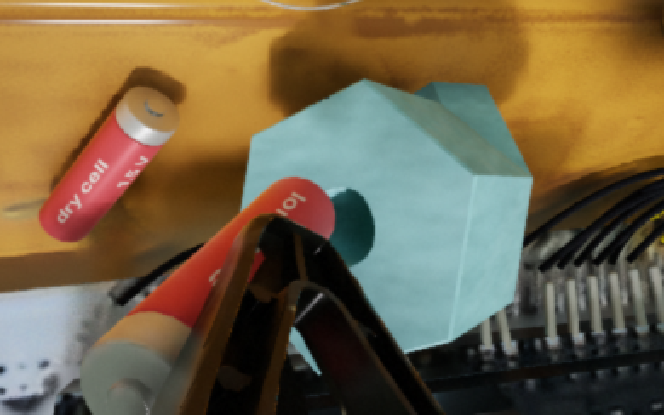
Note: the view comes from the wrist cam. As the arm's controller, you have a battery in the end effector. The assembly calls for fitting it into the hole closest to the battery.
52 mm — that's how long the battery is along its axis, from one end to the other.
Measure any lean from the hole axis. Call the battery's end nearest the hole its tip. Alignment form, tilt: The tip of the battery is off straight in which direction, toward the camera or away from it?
The tip is off straight by 11° away from the camera.
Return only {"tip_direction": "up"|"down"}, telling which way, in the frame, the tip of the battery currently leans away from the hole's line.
{"tip_direction": "up"}
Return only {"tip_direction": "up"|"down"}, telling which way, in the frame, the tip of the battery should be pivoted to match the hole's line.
{"tip_direction": "down"}
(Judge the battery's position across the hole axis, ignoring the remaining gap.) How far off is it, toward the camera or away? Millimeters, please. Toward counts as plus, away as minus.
-0.8 mm
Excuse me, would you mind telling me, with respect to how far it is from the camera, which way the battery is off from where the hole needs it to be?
Too far from the camera
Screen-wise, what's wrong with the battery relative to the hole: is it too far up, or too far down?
It's too far up on the screen.
